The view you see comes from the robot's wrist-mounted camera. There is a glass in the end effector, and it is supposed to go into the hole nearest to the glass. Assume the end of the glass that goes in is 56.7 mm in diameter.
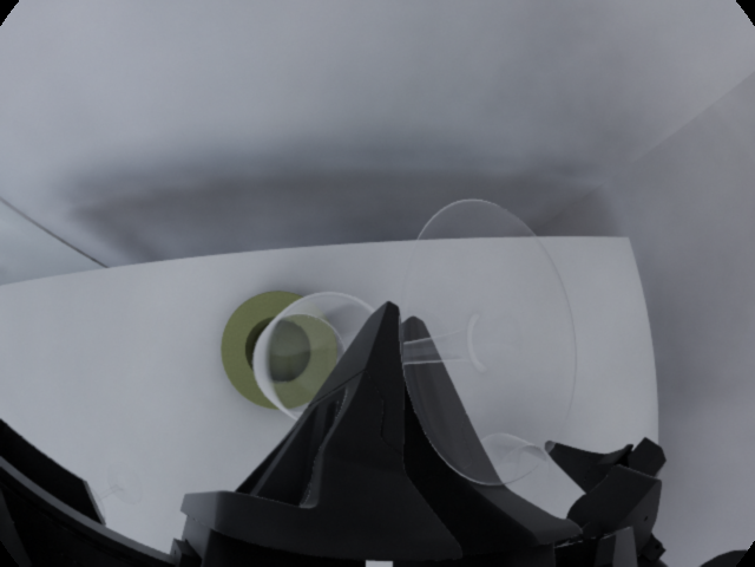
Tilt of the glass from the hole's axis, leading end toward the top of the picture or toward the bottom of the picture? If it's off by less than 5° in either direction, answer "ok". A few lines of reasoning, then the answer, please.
Leading end at (301, 363)
50 mm back along its center line: (339, 359)
If it were straight, that would be at (291, 364)
The difference has a component of 6.4 px toward the top of the picture
At about 2.58 px/mm, that's 6.4 / 2.58 = 2.5 mm
Its back end leans asin(2.5 / 50) = 3° that way, so its leading end points toward the bottom of the picture
Answer: ok
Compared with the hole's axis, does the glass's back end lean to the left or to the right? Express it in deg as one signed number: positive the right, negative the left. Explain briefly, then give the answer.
Leading end at (301, 363)
50 mm back along its center line: (339, 359)
If it were straight, that would be at (291, 364)
The difference has a component of 46.9 px to the right
At about 2.58 px/mm, that's 46.9 / 2.58 = 18.2 mm
Its back end leans asin(18.2 / 50) = 21° that way, so its leading end points to the left
Answer: 21
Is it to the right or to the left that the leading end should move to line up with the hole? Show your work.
Leading end at (301, 363), hole at (277, 349)
Gap along the axis ≈ 122.0 mm
Pushed straight in, it lands at (311, 361)
Its miss has a component of 33.9 px to the right
Scale that way ≈ 1.07 px/mm
Offset = 33.9 / 1.07 = 31.7 mm
Answer: left
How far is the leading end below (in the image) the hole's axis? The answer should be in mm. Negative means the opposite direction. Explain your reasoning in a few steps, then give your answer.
Leading end at (301, 363), hole at (277, 349)
Gap along the axis ≈ 122.0 mm
Pushed straight in, it lands at (311, 361)
Its miss has a component of 10.3 px toward the bottom of the picture
Scale that way ≈ 1.08 px/mm
Offset = 10.3 / 1.08 = 9.5 mm
Answer: 9.5
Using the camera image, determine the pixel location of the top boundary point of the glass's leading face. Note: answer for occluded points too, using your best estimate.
(302, 314)
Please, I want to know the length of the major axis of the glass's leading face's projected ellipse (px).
99 px
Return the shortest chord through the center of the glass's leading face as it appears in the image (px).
93 px
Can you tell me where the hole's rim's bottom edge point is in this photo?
(276, 383)
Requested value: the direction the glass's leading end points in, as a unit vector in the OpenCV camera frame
[-0.51, 0.25, 0.82]
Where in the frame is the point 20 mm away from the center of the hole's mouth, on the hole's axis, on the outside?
(274, 349)
